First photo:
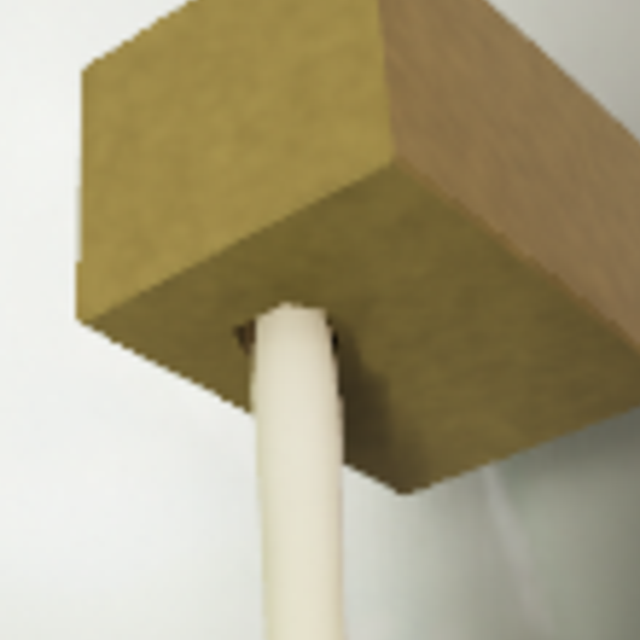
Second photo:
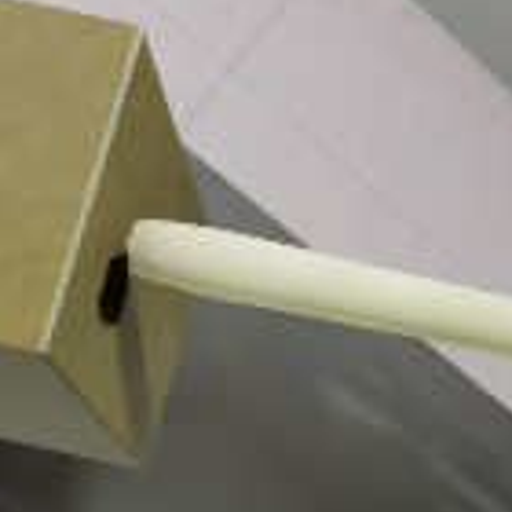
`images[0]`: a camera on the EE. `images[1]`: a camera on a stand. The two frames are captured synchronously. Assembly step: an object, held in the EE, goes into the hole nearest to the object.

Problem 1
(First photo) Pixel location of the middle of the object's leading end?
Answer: [292, 311]

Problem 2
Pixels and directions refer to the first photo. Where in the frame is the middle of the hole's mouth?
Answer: [286, 337]

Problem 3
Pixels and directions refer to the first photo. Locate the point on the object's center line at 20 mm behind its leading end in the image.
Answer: [302, 538]

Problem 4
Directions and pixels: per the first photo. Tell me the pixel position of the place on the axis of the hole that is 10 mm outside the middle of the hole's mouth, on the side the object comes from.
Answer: [292, 443]

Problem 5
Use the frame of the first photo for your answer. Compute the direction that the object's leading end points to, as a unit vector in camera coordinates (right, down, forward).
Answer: [-0.02, -0.93, 0.38]

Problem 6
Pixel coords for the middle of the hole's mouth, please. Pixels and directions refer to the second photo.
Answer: [114, 293]

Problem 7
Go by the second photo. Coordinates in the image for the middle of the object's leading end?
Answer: [126, 243]

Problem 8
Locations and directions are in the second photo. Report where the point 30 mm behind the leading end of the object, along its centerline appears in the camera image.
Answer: [430, 310]

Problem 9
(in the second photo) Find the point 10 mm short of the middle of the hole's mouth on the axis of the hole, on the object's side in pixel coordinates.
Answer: [213, 315]

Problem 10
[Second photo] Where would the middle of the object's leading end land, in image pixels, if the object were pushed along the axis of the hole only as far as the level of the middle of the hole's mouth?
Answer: [116, 241]

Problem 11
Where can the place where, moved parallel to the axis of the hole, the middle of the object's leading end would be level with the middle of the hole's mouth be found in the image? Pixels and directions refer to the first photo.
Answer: [292, 300]

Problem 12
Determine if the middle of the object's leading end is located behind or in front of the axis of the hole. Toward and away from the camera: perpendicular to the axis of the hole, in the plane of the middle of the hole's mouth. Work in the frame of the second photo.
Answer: in front

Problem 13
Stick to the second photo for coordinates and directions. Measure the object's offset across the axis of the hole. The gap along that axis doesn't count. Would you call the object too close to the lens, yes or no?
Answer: Yes
